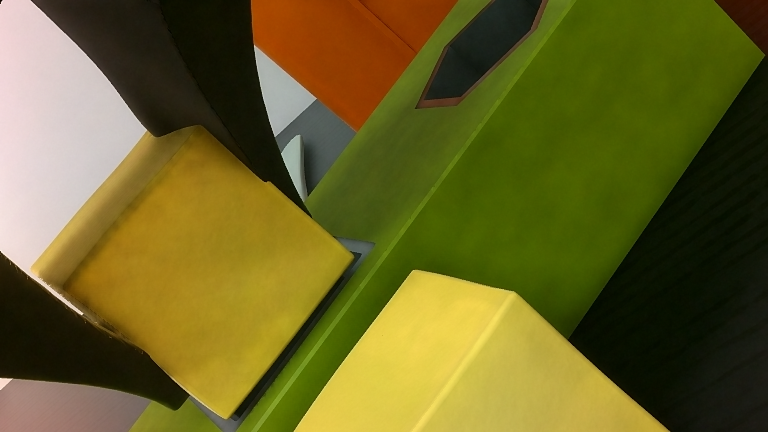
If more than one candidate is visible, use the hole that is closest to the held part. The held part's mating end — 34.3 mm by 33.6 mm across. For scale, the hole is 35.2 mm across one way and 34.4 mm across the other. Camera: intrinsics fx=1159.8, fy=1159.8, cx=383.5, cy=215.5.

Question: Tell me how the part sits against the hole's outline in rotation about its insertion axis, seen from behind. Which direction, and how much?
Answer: Counterclockwise, 2.4 degrees
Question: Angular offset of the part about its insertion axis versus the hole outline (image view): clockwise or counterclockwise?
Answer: counterclockwise
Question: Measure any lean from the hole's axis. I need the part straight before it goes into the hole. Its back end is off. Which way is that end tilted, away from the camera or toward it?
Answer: Toward the camera.
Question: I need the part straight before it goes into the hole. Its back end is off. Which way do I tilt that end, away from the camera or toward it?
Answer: Away from the camera.
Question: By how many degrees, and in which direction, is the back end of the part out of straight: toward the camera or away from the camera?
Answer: 3.7°, toward the camera
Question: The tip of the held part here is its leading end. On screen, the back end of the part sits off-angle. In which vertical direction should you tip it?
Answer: Down
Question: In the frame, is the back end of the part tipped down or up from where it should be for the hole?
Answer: up
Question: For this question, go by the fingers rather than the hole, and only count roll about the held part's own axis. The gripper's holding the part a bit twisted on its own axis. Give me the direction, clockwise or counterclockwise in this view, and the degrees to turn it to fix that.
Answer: Counterclockwise, 1.8°
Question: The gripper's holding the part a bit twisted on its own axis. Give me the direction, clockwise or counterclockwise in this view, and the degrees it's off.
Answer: Clockwise, 1.8°
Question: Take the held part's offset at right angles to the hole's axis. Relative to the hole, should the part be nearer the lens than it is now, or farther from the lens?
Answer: Farther
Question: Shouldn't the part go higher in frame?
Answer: Yes
